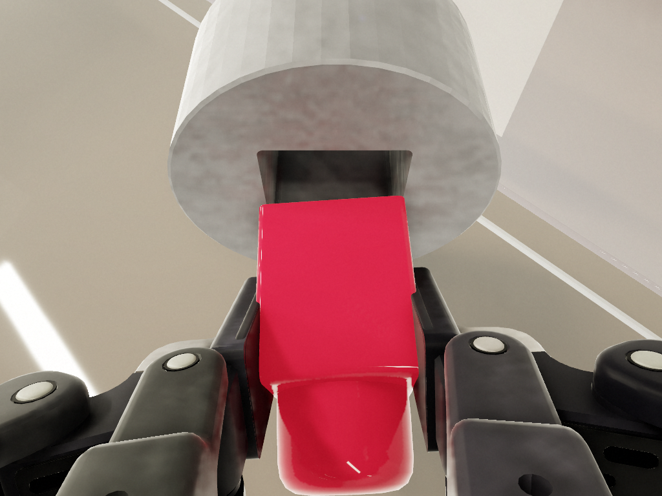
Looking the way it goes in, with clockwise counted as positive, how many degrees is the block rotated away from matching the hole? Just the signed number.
-4

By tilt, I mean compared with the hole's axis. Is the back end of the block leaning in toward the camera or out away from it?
away

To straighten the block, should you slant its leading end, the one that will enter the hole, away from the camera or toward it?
away

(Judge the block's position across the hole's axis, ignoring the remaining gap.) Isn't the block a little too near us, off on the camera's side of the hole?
No

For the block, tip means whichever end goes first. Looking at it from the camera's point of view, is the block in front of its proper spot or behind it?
behind

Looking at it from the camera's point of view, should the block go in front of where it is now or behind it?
front

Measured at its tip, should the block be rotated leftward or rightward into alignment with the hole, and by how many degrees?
Rightward, 2°

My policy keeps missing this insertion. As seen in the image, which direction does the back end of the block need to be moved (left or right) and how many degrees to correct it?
Left, 2 degrees

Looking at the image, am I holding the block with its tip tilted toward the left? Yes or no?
Yes
